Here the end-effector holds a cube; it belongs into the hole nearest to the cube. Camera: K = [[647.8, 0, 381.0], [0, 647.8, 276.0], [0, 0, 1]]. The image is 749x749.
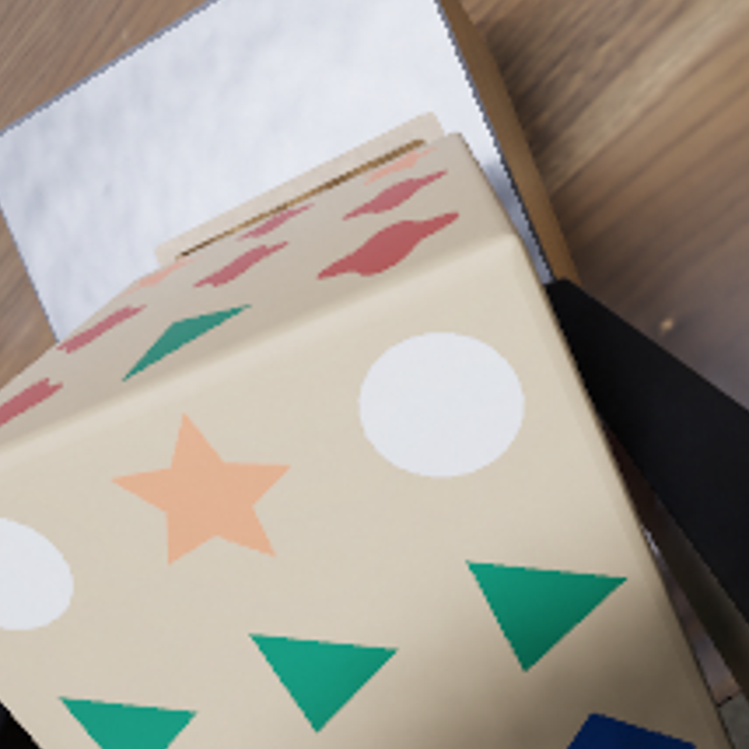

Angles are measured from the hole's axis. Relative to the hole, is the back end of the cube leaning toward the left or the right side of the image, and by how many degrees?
Toward the right side, 13 degrees
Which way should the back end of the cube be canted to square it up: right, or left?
It should be canted left.
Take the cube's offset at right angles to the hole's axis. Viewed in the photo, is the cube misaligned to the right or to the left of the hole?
Right
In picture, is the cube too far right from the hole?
Yes
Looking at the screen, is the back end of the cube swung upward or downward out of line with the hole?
downward
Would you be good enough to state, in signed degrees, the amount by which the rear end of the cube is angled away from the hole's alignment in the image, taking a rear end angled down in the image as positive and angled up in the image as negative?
+12°
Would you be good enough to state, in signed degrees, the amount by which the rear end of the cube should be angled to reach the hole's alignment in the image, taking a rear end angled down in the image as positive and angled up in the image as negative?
-12°
